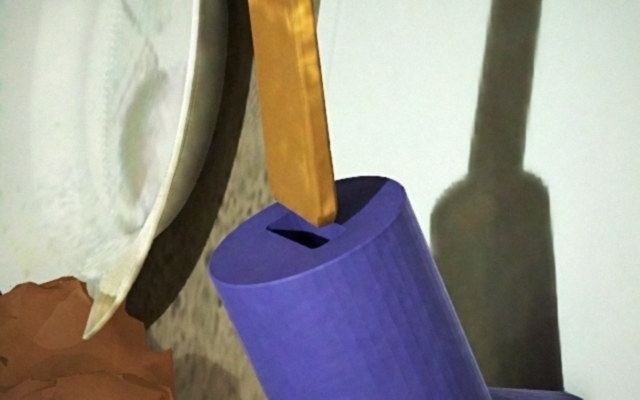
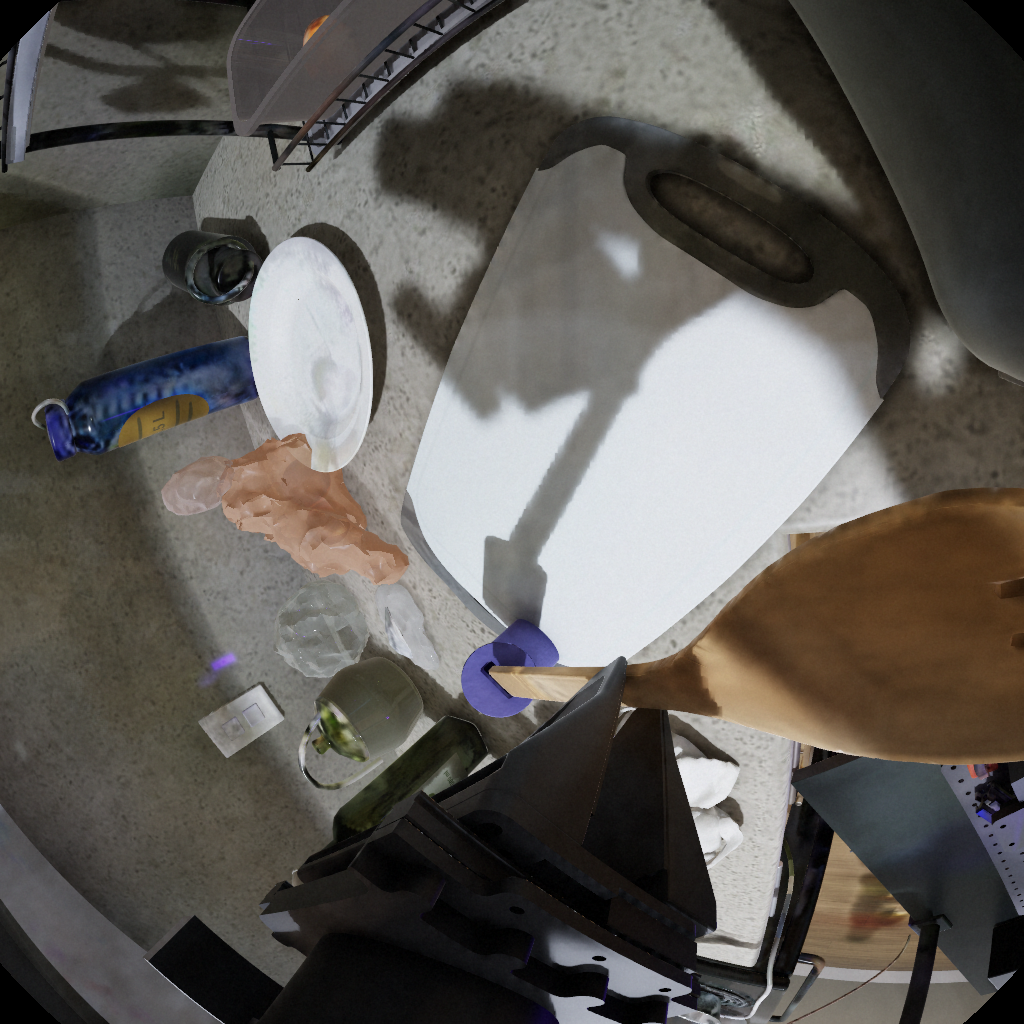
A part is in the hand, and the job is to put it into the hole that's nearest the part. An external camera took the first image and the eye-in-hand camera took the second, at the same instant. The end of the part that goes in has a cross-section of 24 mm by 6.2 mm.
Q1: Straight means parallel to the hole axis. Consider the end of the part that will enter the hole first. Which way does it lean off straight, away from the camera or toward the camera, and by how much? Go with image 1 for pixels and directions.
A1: Away from the camera, 6°

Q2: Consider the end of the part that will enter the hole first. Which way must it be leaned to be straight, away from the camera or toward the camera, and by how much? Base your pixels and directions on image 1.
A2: Toward the camera, 6°

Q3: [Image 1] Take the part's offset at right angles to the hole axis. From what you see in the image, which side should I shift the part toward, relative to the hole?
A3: The left

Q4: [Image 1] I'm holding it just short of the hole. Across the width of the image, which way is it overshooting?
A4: To the right.

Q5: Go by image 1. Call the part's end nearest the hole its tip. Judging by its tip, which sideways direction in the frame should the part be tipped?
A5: Right

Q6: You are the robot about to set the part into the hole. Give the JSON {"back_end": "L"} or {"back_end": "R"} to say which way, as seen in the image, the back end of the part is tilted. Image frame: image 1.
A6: {"back_end": "R"}

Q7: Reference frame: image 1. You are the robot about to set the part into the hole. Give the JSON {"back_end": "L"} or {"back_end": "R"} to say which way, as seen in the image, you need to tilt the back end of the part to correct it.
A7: {"back_end": "L"}

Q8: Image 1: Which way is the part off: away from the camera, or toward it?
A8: toward
